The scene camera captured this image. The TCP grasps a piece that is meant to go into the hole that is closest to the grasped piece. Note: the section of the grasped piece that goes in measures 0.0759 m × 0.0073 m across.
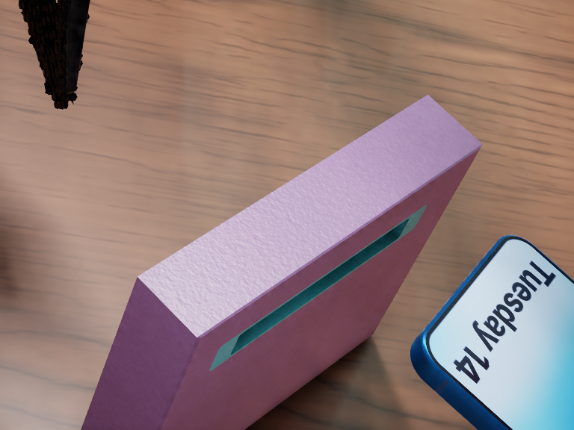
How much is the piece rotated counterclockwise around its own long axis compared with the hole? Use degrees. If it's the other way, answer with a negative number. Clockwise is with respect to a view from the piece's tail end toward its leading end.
-11

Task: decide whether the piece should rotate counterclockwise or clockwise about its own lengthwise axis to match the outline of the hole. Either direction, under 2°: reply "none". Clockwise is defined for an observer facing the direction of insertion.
counterclockwise

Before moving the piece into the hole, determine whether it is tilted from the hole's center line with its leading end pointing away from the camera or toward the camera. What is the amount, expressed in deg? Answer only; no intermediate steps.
toward, 12°

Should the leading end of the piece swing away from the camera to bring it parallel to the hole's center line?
yes

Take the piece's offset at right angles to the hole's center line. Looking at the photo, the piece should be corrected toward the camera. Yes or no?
No

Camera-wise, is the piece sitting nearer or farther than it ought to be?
nearer
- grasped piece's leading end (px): (457, 287)
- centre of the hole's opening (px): (323, 283)
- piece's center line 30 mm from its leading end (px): (534, 356)
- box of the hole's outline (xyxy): [229, 216, 410, 356]
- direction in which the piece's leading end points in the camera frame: [-0.74, -0.67, 0.07]
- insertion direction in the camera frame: [-0.69, -0.67, 0.28]
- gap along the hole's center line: 34.0 mm
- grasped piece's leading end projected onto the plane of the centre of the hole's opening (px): (376, 210)
